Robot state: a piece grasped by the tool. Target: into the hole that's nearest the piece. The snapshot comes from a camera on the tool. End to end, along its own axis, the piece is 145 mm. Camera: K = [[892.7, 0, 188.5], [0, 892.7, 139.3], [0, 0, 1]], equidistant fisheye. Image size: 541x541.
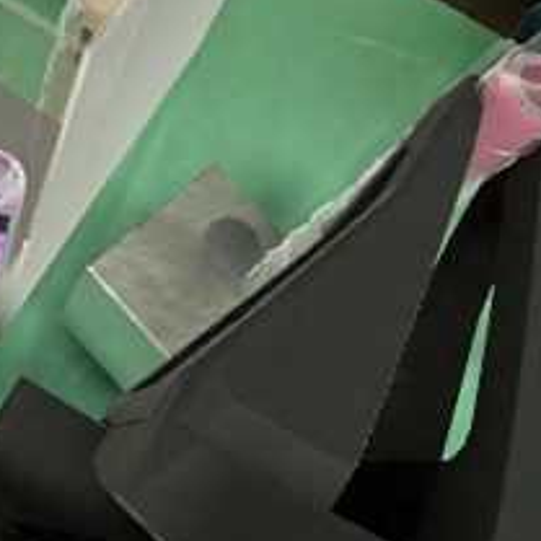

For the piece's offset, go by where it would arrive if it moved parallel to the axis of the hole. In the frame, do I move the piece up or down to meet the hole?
up
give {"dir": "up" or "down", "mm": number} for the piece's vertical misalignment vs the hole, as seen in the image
{"dir": "down", "mm": 13.5}
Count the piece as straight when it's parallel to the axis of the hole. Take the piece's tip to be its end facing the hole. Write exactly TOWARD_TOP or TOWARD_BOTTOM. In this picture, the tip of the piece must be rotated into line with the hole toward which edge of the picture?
TOWARD_BOTTOM
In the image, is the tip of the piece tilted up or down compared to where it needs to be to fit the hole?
up
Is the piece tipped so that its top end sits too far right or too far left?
left
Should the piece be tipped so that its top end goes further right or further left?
right
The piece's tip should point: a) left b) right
a
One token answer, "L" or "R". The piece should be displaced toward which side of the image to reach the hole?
L
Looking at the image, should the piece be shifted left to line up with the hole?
Yes
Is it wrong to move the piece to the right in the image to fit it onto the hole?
Yes
